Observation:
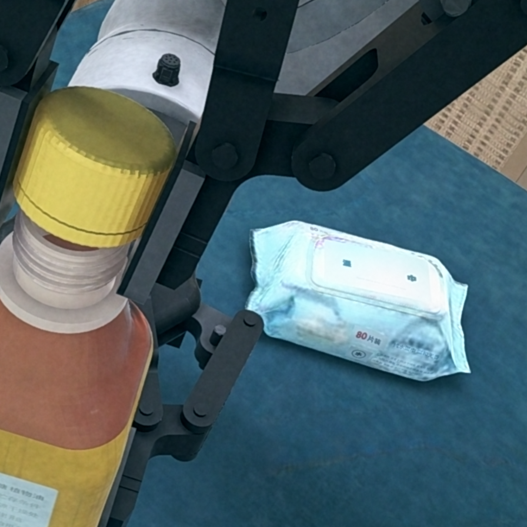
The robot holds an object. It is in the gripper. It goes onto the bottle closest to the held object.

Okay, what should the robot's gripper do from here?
Swing the object's top 6° left and 8° toward the camera, pivoting on its leading end. Shift the object 1.8 mm away from the camera. Then slide it straight on.
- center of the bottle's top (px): (77,215)
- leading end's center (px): (81,202)
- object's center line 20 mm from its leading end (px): (108,129)
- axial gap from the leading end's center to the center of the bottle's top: 6.4 mm
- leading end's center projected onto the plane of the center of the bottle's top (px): (76,221)
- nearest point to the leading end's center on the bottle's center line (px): (81,196)
